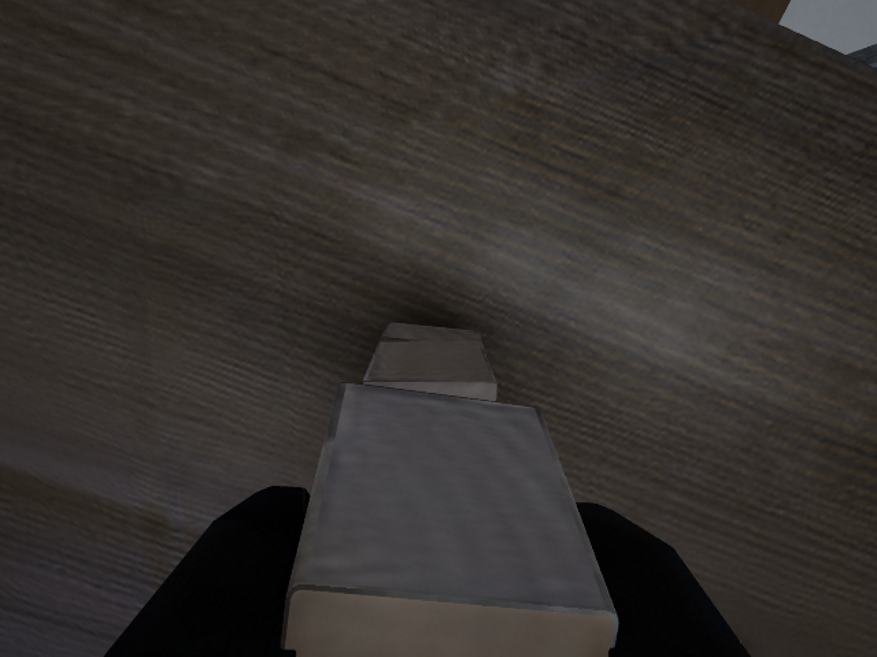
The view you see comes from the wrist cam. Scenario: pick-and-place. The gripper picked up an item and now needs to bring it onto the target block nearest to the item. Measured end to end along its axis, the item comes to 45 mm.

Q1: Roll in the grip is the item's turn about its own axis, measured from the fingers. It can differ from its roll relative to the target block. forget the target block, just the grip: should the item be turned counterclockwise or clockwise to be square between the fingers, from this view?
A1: counterclockwise
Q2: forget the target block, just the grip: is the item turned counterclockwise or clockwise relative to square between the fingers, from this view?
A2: clockwise
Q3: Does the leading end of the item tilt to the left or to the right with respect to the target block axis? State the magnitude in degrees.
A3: left, 1 deg
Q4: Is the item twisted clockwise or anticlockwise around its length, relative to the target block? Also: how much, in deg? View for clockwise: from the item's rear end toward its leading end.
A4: clockwise, 7 deg
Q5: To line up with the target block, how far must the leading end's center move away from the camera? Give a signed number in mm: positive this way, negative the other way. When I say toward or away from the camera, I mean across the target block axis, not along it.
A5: 12.0
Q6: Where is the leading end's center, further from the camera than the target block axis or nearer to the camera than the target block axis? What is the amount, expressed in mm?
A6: nearer, 12.0 mm
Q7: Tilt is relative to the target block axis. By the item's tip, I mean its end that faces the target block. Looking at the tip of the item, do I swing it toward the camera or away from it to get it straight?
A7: Away
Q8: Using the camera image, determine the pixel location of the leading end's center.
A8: [430, 468]
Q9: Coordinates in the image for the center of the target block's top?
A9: [429, 439]
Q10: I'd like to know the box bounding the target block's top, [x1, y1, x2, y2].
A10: [360, 380, 498, 494]
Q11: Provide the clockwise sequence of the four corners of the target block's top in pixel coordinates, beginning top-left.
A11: [360, 380], [498, 381], [493, 494], [365, 492]
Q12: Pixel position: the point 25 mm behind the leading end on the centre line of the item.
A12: [424, 624]
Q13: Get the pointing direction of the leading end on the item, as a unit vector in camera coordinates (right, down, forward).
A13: [0.01, -0.44, 0.90]
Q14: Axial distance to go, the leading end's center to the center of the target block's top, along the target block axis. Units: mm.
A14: 31.4 mm
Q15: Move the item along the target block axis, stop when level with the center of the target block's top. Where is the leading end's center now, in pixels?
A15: [433, 391]
